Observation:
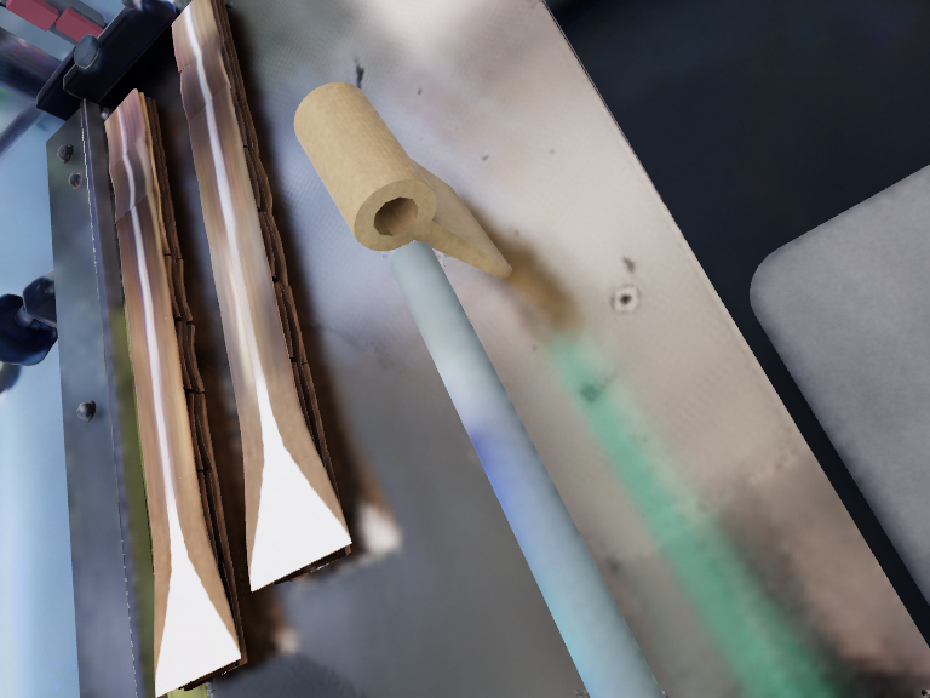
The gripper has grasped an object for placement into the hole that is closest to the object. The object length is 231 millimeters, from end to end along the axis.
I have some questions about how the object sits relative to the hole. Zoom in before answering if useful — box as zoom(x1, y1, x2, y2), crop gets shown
zoom(330, 160, 580, 410)
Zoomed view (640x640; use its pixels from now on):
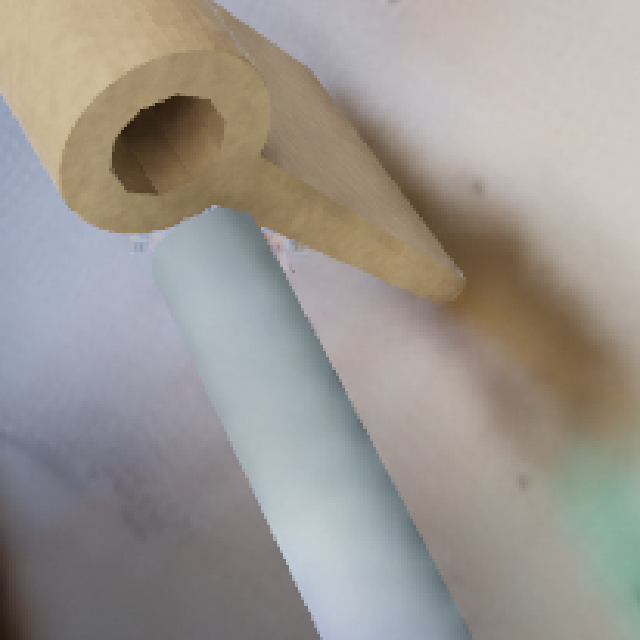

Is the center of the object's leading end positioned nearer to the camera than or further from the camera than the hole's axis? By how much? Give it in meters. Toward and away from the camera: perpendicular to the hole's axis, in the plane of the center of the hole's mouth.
further, 0.0073 m

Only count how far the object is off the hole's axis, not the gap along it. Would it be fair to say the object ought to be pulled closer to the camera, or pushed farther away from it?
pulled

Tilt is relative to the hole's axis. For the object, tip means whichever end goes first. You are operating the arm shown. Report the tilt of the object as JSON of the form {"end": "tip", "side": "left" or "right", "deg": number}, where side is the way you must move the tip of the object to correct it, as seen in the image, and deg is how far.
{"end": "tip", "side": "left", "deg": 5}

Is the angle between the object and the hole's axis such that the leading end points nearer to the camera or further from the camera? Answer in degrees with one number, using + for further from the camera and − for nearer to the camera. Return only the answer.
0
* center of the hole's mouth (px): [168, 146]
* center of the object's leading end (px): [207, 251]
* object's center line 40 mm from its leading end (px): [352, 546]
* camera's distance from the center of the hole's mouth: 18.5 cm
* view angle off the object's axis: 52°
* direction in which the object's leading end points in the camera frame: [-0.39, -0.78, 0.49]
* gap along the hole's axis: 0.0090 m
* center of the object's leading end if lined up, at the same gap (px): [203, 200]
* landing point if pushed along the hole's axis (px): [172, 197]
